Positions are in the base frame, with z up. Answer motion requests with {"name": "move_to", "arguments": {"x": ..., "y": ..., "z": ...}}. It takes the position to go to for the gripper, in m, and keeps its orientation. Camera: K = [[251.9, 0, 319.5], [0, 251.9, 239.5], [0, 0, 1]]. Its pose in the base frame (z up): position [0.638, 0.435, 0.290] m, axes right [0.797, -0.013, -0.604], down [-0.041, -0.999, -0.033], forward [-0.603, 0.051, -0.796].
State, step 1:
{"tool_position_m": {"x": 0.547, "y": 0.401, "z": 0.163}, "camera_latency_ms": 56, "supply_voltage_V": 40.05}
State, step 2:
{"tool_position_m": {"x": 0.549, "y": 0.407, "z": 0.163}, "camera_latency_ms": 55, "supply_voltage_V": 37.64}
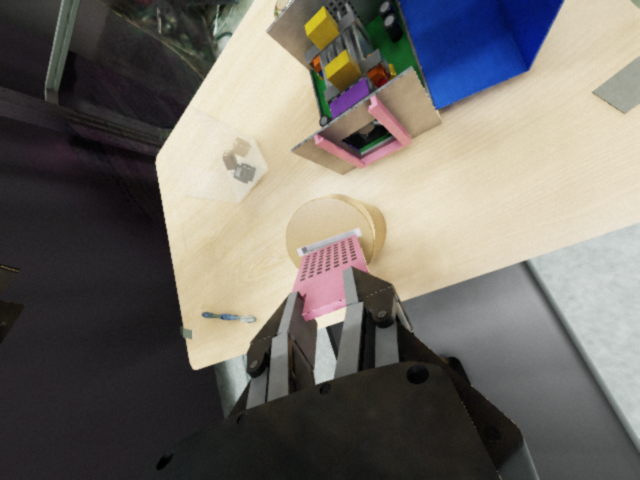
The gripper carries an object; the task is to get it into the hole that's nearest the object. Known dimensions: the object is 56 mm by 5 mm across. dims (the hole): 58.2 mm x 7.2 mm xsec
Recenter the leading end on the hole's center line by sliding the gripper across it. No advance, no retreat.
{"name": "move_to", "arguments": {"x": 0.546, "y": 0.409, "z": 0.165}}
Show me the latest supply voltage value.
37.64 V
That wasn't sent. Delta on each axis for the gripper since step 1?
{"x": 0.002, "y": 0.006, "z": 0.000}
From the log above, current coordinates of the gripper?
{"x": 0.549, "y": 0.407, "z": 0.163}
